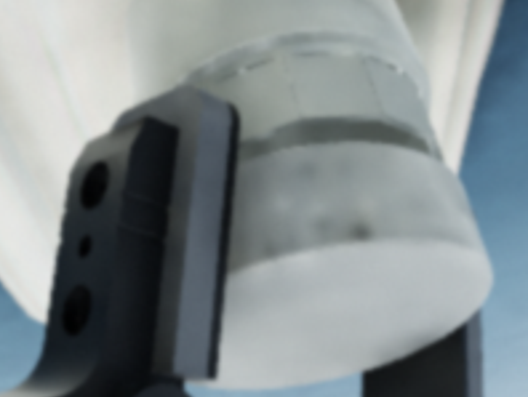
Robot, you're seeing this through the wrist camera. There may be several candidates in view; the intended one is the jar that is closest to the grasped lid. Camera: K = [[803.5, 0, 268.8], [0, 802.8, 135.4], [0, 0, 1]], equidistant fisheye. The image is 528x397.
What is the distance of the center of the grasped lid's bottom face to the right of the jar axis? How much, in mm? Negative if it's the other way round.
-3
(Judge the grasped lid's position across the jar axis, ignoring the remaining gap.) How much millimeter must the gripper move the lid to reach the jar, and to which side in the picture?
3 mm to the right
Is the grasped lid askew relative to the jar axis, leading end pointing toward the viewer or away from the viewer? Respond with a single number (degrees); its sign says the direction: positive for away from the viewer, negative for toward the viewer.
-1
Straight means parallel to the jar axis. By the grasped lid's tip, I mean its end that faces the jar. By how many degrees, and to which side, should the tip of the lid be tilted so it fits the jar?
2° to the left
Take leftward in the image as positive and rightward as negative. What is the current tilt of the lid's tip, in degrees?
-2°
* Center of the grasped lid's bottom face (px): (301, 239)
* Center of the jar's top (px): (308, 206)
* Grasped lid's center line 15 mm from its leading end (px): (320, 325)
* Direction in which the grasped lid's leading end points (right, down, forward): [-0.18, -0.80, 0.57]
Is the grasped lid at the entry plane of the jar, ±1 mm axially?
No
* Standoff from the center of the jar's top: 5 mm
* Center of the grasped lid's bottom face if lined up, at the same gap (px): (316, 234)
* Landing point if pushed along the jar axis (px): (293, 212)
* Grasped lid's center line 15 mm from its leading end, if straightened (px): (323, 323)
